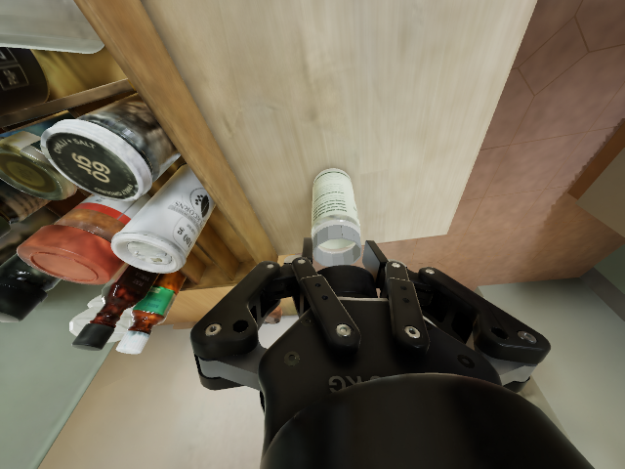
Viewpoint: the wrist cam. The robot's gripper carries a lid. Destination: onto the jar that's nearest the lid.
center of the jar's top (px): [337, 254]
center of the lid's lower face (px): [340, 283]
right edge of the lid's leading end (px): [374, 281]
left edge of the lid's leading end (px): [308, 285]
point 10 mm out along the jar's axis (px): [338, 263]
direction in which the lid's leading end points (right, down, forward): [0.00, -0.73, 0.68]
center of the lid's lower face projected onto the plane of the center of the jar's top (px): [337, 250]
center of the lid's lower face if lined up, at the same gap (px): [340, 286]
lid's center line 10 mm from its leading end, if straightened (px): [341, 296]

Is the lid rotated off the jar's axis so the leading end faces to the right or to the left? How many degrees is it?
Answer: left, 0.3 deg
